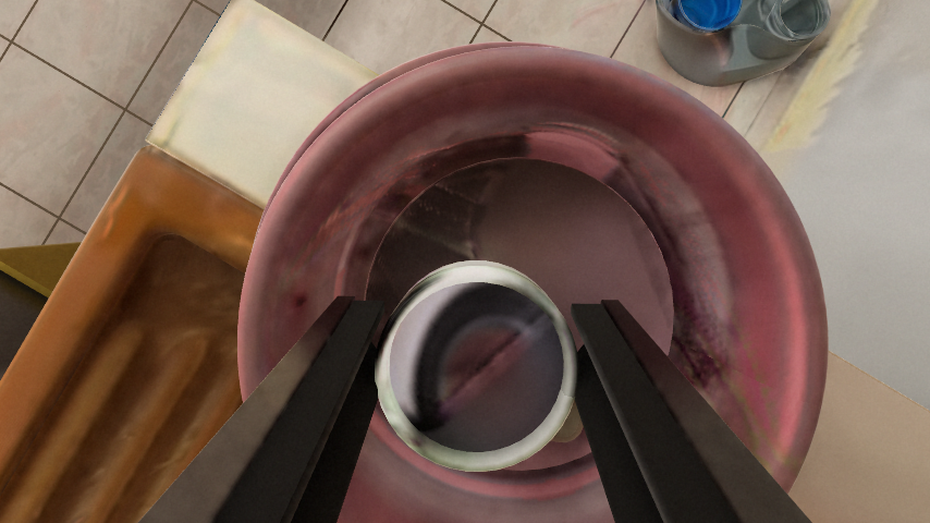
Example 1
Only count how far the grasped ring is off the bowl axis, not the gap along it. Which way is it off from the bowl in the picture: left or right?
Left

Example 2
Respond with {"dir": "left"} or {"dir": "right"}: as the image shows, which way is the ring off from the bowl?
{"dir": "left"}
